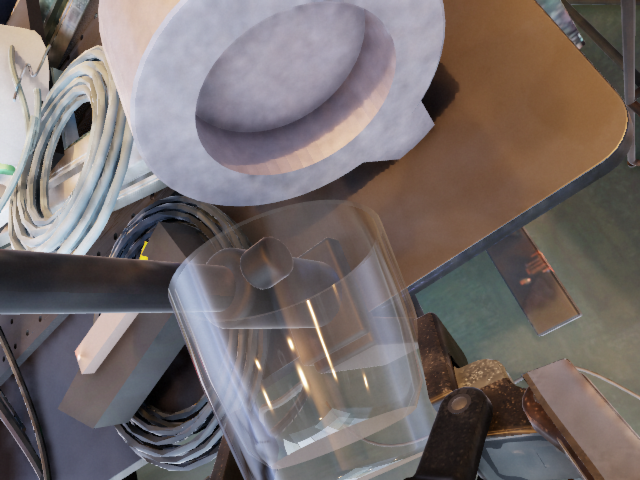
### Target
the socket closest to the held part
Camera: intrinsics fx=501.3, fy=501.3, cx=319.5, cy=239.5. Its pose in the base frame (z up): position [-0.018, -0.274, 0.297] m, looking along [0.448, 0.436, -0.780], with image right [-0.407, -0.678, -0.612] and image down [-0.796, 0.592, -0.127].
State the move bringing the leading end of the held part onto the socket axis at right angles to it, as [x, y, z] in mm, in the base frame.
[0.0, -36.2, -3.7]
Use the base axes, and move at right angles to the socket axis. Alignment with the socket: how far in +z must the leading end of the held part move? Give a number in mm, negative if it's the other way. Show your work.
Move right ≈ 33.4 mm, along [0.00, -0.87, -0.49]
Move away from the camera ≈ -14.5 mm, along [0.00, 0.49, -0.87]
z: 33.4 × -0.49 + -14.5 × -0.87 = -3.8 mm
=> -3.8
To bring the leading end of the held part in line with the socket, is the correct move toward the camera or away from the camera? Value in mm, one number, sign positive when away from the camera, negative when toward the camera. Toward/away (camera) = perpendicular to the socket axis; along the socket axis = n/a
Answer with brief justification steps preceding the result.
Leading end at (280, 268), socket at (300, 101)
Gap along the axis ≈ 49.9 mm
Pushed straight in, it lands at (233, 164)
Its miss has a component of 25.1 px away from the camera
Scale that way ≈ 1.74 px/mm
Offset = 25.1 / 1.74 = 14.4 mm
=> -14.4
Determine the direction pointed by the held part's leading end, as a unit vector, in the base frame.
[1.00, -0.05, -0.03]
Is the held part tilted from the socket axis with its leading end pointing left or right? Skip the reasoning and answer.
Right
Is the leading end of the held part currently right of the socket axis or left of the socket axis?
Left
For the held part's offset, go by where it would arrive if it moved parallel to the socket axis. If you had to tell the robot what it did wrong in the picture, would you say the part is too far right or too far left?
I'd say it's too far left.
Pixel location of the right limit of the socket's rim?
(395, 53)
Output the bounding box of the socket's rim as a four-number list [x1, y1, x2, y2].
[195, 1, 396, 174]
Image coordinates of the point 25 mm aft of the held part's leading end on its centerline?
(305, 333)
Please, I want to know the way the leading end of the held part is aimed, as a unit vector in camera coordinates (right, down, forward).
[-0.36, -0.82, 0.45]
